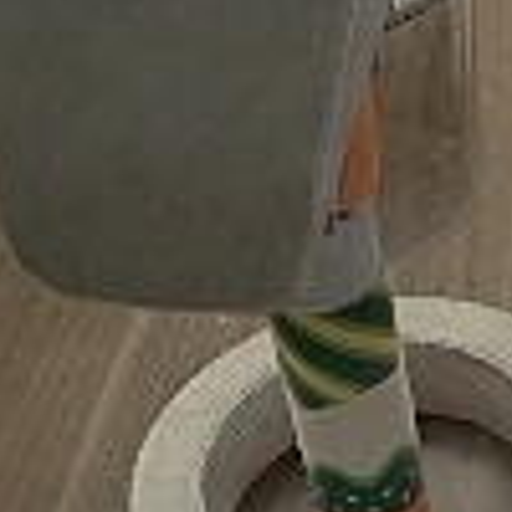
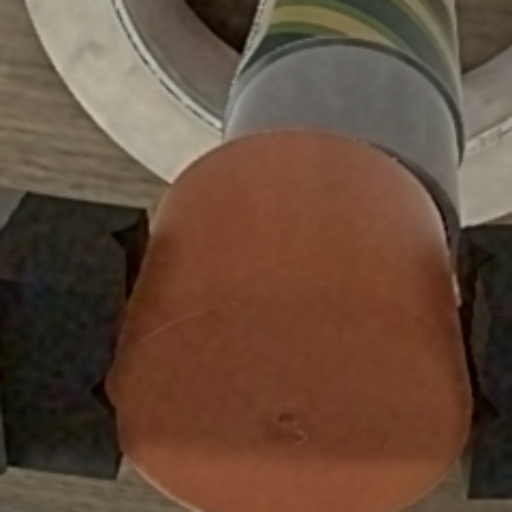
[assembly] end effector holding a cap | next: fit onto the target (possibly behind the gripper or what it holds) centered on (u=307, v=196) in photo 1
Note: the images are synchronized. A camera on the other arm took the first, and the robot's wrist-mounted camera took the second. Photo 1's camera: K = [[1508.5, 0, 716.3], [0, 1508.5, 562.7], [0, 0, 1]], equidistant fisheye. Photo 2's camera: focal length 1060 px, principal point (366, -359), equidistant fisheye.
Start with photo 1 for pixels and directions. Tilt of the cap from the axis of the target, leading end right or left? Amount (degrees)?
left, 4°

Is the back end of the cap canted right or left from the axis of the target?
right

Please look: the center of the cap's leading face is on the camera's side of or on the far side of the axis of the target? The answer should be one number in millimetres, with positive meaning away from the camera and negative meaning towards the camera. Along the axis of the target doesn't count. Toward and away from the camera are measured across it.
2.3

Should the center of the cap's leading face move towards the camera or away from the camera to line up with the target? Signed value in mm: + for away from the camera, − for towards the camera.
-2.3

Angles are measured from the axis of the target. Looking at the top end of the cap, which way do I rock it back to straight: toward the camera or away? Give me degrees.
Away from the camera, 5°
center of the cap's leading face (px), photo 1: (310, 178)
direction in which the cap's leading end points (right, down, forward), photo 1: [-0.10, 0.60, 0.79]
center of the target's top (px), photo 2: (329, 244)
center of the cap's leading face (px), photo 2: (298, 253)
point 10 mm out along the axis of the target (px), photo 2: (320, 312)
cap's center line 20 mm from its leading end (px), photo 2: (289, 390)
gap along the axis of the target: 2.5 mm
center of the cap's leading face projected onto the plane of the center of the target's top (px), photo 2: (301, 237)
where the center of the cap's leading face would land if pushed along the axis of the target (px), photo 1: (312, 188)

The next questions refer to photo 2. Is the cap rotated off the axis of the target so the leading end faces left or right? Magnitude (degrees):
left, 3°
